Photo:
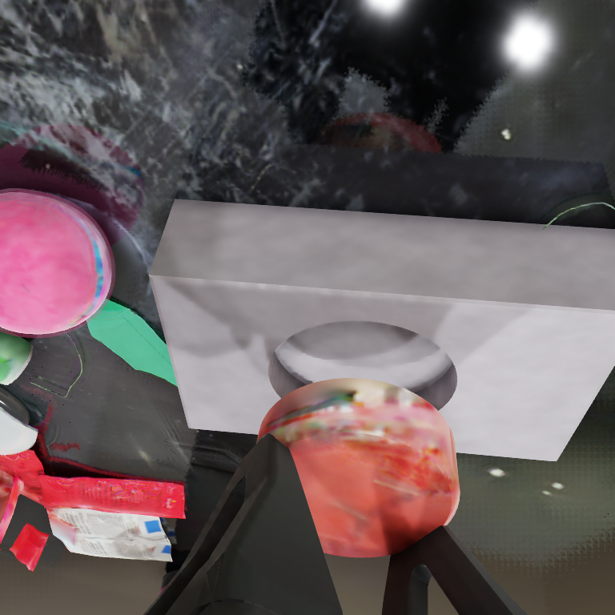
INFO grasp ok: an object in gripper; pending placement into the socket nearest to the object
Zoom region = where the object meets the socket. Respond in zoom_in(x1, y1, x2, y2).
zoom_in(180, 270, 510, 600)
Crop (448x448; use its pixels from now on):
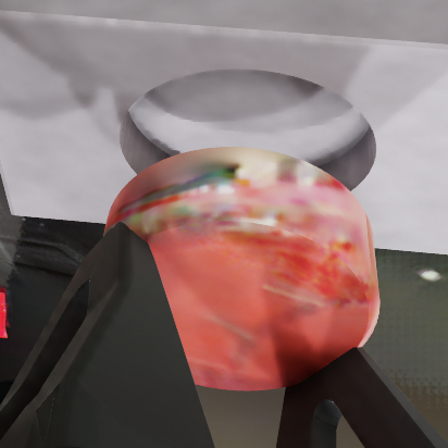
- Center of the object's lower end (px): [238, 238]
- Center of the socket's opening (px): [245, 150]
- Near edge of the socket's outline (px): [250, 69]
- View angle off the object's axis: 47.9°
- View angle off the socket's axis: 55.7°
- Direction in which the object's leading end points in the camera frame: [0.10, -0.59, 0.80]
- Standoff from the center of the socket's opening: 21.3 mm
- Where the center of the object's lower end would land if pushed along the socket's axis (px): [243, 148]
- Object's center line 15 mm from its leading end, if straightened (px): [233, 309]
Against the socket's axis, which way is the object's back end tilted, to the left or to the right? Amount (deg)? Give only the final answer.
Right, 0.4°
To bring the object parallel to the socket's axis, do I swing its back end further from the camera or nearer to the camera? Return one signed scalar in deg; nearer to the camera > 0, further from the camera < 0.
-13.3
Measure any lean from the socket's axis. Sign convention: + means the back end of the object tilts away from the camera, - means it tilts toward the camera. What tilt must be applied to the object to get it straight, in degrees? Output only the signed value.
+13.3
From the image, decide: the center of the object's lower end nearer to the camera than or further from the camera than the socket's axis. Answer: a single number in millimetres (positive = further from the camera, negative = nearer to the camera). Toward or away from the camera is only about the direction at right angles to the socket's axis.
-0.4
